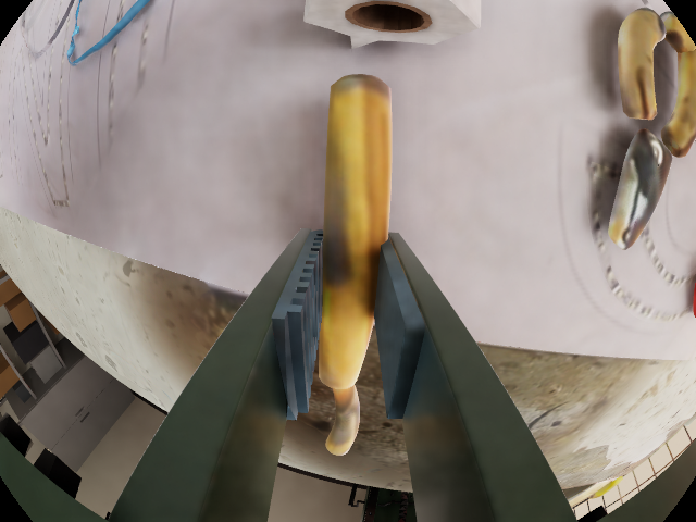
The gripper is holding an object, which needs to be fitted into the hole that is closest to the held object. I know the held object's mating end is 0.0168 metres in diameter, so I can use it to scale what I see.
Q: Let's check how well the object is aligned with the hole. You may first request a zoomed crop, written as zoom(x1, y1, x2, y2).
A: zoom(190, 0, 530, 340)
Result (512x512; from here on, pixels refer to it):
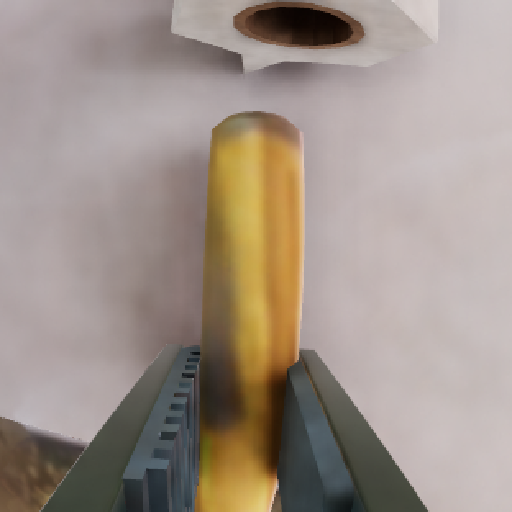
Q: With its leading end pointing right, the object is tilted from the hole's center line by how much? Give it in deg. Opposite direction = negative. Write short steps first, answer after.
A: Leading end at [259, 119]
50 mm back along its center line: [239, 388]
If it were straight, that would be at [239, 377]
The difference has a component of 1.8 px right
At about 5.11 px/mm, that's 1.8 / 5.11 = 0.4 mm
Its rear end leans asin(0.4 / 50) = 0° that way
Final answer: 0
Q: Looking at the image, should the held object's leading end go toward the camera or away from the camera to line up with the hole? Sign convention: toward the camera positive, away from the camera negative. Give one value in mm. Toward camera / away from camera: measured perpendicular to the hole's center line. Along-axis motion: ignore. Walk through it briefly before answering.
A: Leading end at [259, 119], hole at [298, 28]
Gap along the axis ≈ 16.1 mm
Pushed straight in, it lands at [265, 38]
Its miss has a component of 13.6 px away from the camera
Scale that way ≈ 1.99 px/mm
Offset = 13.6 / 1.99 = 6.8 mm
Final answer: 6.8
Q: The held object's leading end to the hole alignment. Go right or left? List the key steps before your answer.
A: Leading end at [259, 119], hole at [298, 28]
Gap along the axis ≈ 16.1 mm
Pushed straight in, it lands at [265, 38]
Its miss has a component of 32.2 px left
Scale that way ≈ 5.97 px/mm
Offset = 32.2 / 5.97 = 5.4 mm
Final answer: Right
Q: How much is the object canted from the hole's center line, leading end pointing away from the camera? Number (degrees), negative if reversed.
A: 7
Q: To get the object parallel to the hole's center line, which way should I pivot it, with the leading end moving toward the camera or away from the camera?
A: Toward
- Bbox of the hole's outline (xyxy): [245, 6, 352, 45]
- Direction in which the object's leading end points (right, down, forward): [0.07, -0.94, -0.34]
